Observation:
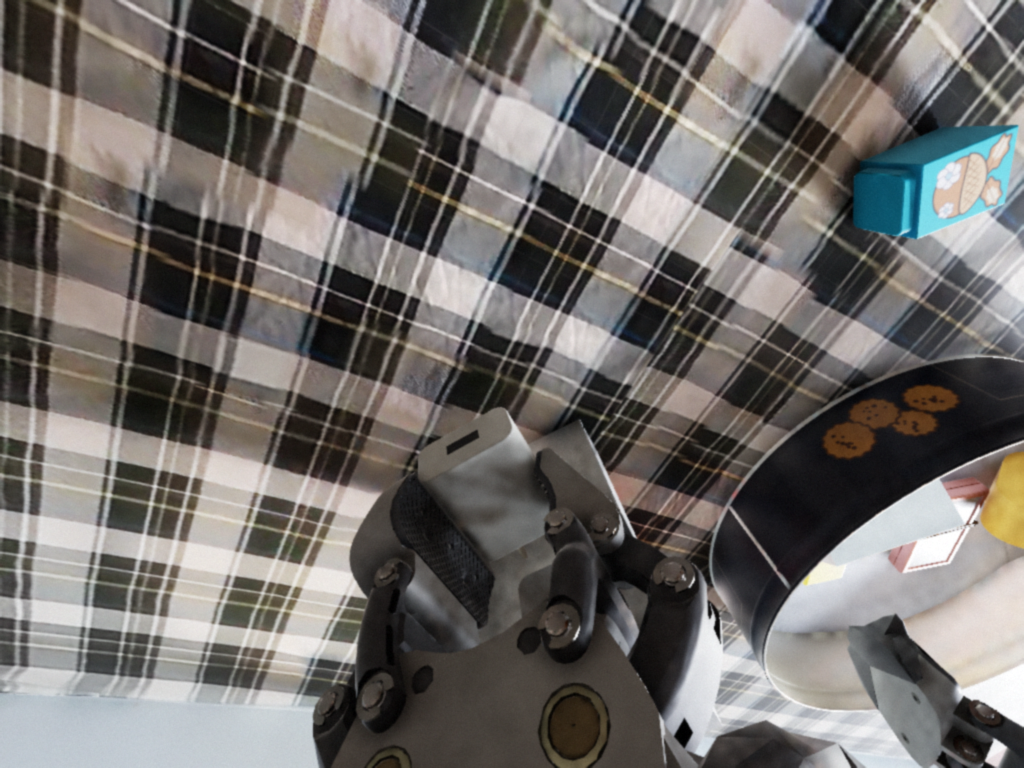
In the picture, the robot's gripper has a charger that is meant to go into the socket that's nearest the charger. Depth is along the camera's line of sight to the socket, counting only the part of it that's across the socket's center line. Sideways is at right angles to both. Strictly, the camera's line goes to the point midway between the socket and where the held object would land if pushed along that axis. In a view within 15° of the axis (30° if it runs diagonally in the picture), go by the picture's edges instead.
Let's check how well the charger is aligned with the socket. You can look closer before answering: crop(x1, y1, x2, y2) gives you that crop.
crop(350, 420, 670, 740)
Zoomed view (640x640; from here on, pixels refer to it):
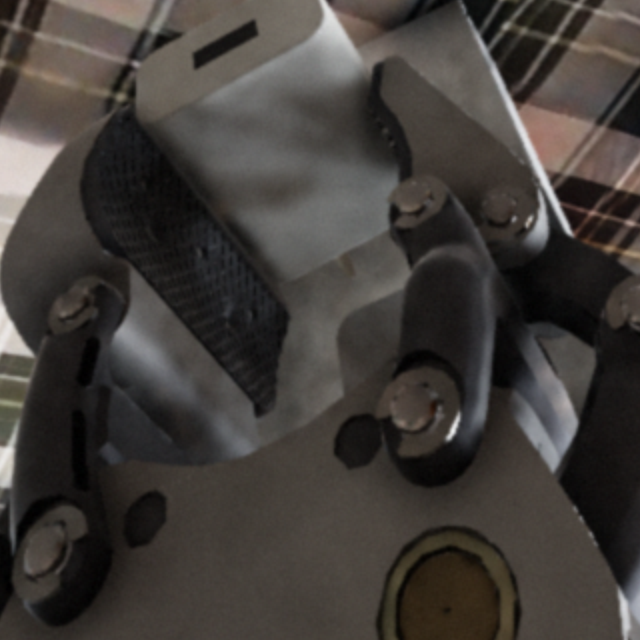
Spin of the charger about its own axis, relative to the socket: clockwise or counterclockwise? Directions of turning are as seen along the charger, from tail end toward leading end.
counterclockwise
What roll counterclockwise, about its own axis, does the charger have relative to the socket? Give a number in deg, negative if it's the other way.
+5
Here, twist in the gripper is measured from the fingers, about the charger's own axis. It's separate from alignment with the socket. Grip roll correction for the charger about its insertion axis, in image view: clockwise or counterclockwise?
clockwise
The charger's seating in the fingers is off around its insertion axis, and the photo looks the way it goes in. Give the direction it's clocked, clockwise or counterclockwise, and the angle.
counterclockwise, 7°
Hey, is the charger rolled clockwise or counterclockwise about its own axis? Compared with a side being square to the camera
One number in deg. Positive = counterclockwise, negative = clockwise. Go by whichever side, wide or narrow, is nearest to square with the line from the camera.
-14
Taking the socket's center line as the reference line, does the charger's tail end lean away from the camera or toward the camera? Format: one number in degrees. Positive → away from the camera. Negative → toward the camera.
0
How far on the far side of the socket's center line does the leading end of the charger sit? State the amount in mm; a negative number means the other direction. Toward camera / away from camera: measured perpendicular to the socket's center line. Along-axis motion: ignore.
+19.8
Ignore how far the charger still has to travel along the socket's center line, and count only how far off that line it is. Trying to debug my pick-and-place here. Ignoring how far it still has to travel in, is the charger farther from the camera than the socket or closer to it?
Farther
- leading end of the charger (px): [377, 255]
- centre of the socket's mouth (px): [429, 330]
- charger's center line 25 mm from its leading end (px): [324, 181]
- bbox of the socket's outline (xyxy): [333, 243, 540, 425]
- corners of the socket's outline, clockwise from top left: [333, 319], [503, 243], [540, 343], [348, 425]
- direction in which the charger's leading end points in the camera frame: [0.45, 0.76, 0.47]
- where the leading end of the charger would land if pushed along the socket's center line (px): [383, 263]
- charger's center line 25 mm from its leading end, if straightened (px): [322, 183]
